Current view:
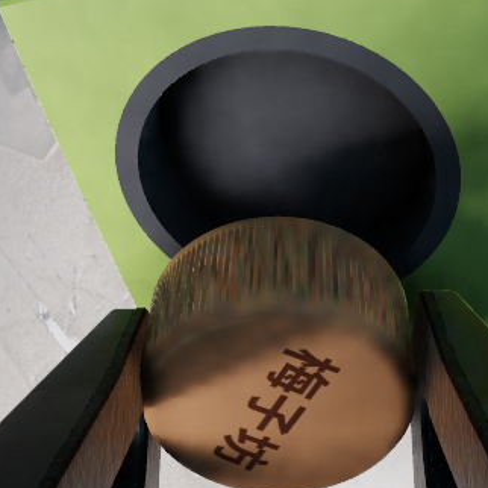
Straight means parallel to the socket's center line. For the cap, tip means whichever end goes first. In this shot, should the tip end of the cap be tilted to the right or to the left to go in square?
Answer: It should be tilted to the right.
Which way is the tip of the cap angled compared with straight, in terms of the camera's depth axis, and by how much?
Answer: Away from the camera, 8°
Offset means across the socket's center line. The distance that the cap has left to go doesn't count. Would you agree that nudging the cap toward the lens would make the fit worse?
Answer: No
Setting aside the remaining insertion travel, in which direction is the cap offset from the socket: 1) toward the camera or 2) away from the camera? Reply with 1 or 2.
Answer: 2
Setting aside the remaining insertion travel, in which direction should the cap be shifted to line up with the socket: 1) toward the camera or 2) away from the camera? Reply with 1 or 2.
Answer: 1
